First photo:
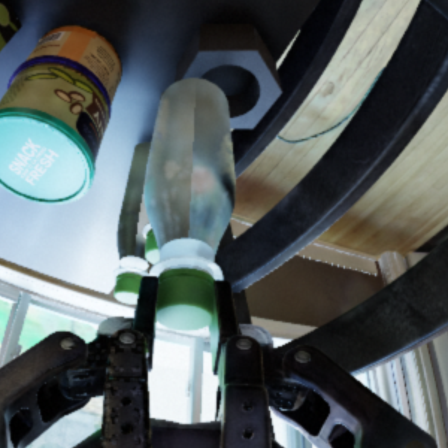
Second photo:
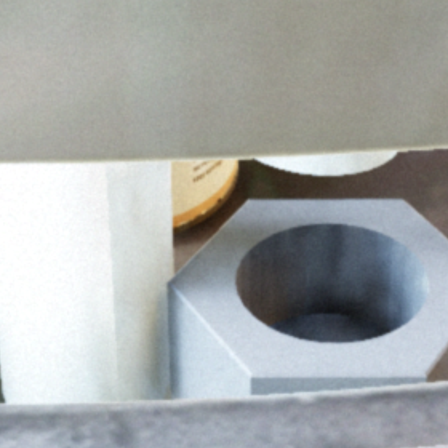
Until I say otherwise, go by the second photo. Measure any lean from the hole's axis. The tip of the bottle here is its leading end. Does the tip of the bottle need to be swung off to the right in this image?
Yes.
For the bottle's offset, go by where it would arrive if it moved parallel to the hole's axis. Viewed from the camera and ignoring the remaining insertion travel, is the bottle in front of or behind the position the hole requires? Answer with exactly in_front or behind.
behind
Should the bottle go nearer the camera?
Yes
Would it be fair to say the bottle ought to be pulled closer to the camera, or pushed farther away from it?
pulled
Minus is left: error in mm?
-7 mm
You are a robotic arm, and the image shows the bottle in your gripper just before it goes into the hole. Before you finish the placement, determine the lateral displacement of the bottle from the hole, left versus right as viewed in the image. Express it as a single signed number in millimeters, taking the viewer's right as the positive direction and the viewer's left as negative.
-7 mm
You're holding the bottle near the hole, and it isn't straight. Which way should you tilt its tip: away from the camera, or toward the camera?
away
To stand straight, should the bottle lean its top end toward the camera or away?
toward
